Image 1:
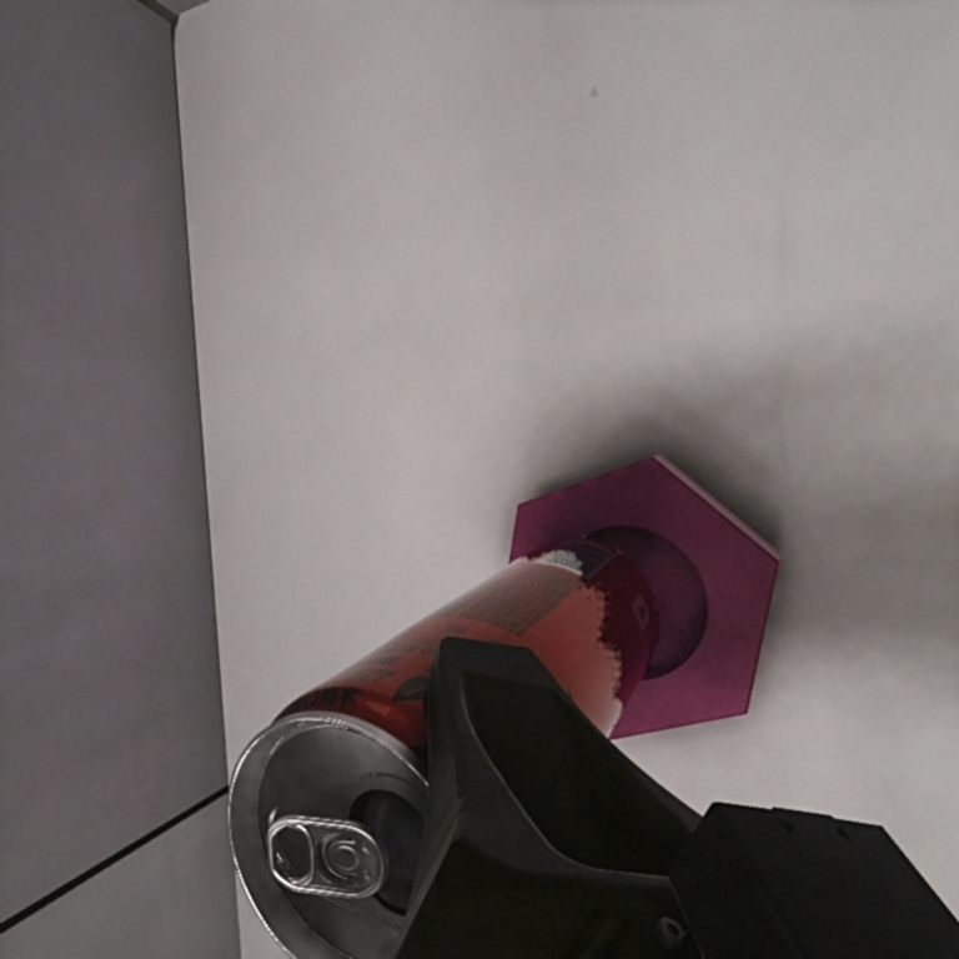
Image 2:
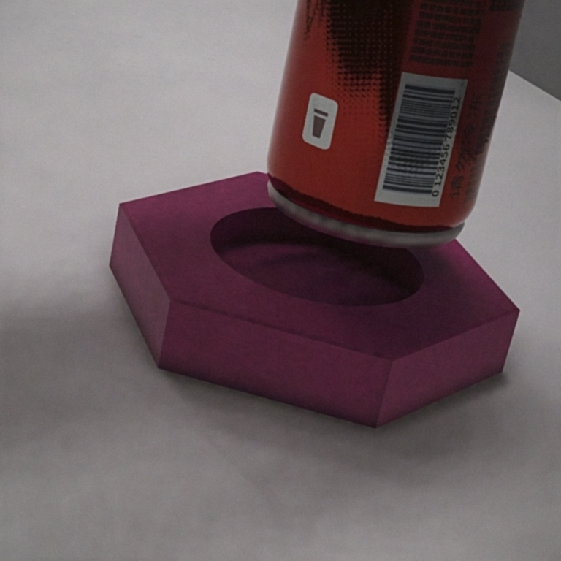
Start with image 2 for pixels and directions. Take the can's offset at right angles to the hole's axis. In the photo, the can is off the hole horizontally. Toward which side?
The right side

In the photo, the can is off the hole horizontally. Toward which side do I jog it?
The left side

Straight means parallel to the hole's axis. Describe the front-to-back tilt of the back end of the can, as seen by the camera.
Leaning away from the camera

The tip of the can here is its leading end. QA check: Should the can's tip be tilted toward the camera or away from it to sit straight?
The tip should be tilted 4.4° away from the camera.

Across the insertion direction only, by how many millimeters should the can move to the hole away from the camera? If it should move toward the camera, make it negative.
-7.2 mm
